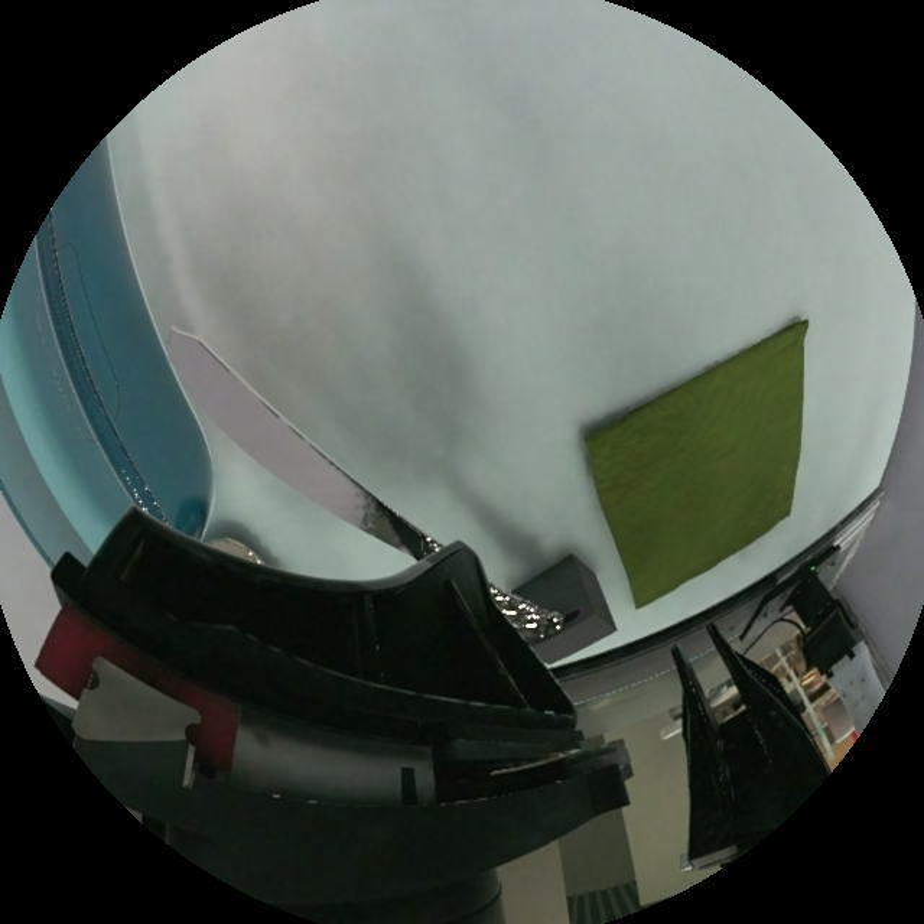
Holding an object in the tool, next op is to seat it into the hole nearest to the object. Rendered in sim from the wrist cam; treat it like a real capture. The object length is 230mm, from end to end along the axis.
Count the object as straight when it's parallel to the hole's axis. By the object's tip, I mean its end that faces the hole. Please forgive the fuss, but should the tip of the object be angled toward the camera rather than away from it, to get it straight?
Yes

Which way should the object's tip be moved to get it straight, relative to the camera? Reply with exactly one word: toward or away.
toward

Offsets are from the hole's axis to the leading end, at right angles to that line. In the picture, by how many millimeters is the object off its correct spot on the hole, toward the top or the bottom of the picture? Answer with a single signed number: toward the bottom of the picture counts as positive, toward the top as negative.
+7 mm
